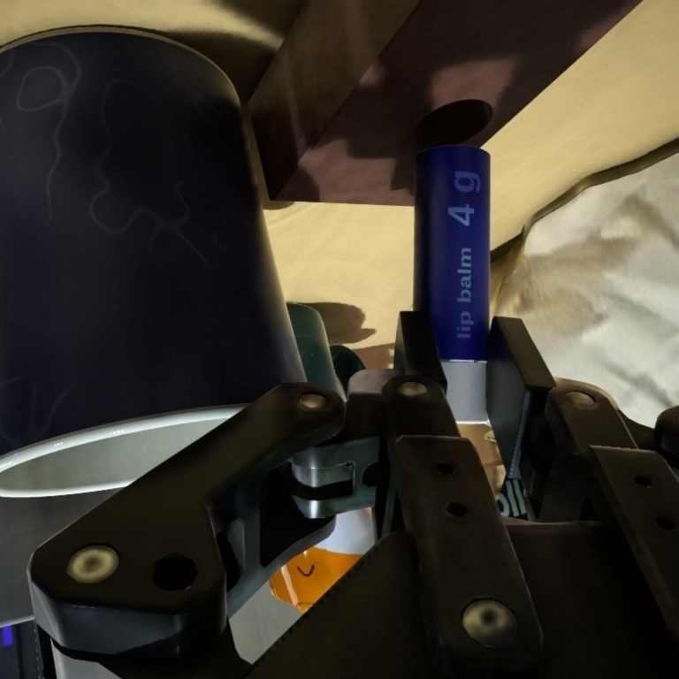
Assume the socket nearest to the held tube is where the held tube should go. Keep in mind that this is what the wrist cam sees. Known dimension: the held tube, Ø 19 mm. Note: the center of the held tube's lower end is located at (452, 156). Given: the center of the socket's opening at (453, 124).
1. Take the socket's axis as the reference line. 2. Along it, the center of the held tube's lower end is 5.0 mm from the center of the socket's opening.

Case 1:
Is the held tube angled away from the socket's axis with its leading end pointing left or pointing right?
Right
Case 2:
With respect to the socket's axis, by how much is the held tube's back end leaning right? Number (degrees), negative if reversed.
-17
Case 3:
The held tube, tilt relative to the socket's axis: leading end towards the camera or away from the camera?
Towards
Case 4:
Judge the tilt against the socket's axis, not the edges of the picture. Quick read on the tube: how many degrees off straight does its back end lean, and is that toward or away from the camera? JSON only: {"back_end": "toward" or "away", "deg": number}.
{"back_end": "away", "deg": 7}
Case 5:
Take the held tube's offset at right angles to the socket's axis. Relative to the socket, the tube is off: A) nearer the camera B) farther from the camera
B
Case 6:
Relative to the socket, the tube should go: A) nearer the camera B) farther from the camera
A
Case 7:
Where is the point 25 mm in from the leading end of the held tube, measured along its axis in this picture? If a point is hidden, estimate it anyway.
(451, 253)
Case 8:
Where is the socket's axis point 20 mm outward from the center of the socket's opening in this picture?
(475, 196)
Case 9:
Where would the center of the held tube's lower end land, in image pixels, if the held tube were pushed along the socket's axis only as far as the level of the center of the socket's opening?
(447, 139)
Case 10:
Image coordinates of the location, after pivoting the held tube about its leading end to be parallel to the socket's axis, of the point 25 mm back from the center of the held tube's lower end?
(480, 245)
